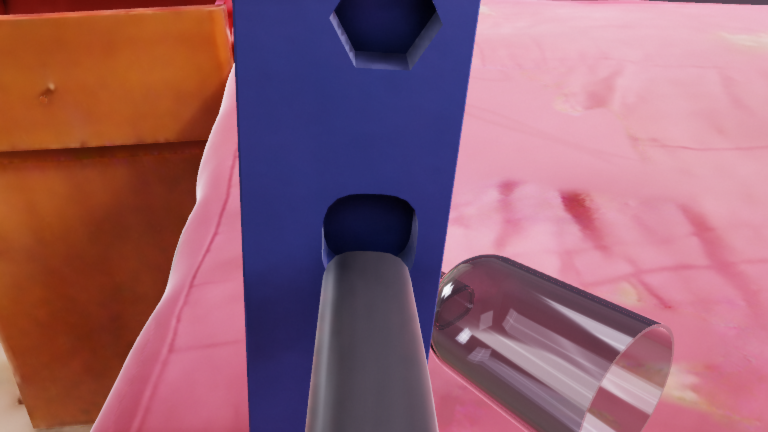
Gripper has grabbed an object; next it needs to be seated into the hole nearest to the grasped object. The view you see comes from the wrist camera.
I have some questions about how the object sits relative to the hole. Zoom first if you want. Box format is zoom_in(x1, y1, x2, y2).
zoom_in(200, 82, 550, 432)
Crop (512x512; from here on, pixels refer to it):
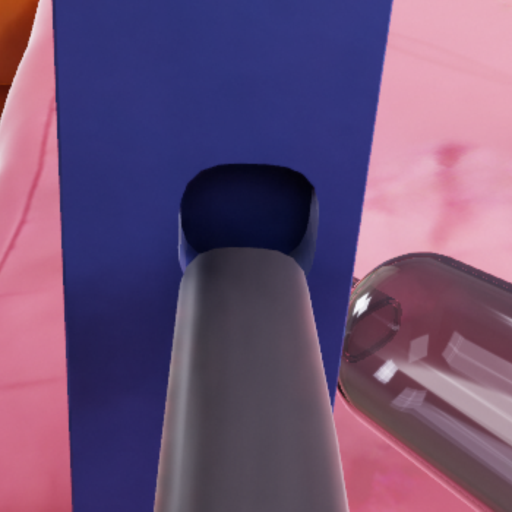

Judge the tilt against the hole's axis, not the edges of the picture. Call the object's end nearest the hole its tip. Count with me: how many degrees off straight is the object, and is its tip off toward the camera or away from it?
14 degrees, away from the camera.

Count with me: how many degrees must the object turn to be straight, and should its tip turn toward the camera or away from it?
14 degrees, toward the camera.

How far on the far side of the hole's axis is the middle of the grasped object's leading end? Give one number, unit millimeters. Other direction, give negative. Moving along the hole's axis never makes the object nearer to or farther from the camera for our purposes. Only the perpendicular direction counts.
+8.1

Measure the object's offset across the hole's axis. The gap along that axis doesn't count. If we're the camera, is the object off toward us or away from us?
away from us

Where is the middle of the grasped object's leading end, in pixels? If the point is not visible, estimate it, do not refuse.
[242, 317]

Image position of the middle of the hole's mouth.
[248, 234]

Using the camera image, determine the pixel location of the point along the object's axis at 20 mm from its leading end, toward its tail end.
[244, 375]

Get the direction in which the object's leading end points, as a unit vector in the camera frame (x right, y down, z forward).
[-0.04, -0.30, 0.95]

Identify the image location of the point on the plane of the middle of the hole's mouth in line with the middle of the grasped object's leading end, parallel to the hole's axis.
[240, 273]

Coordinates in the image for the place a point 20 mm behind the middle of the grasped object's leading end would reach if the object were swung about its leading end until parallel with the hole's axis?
[246, 403]

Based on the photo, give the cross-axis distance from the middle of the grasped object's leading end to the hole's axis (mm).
8.3
